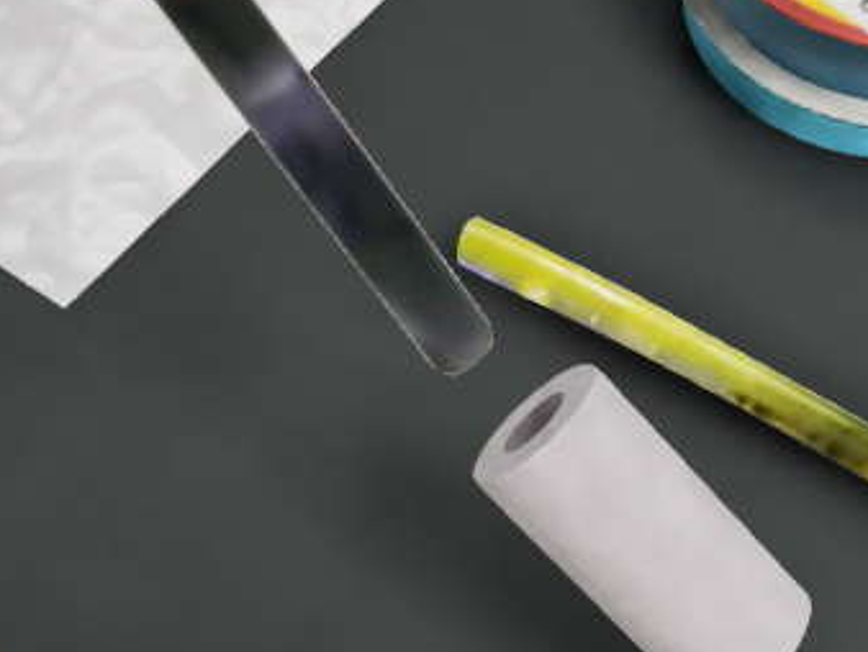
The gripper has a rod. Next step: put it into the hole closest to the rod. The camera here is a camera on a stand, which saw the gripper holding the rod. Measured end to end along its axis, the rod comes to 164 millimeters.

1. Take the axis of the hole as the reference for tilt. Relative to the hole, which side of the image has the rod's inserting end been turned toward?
Left
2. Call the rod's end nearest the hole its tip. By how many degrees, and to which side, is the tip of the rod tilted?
7° to the left
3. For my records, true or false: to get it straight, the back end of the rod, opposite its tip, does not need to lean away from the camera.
False
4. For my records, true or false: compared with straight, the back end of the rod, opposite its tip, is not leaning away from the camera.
True
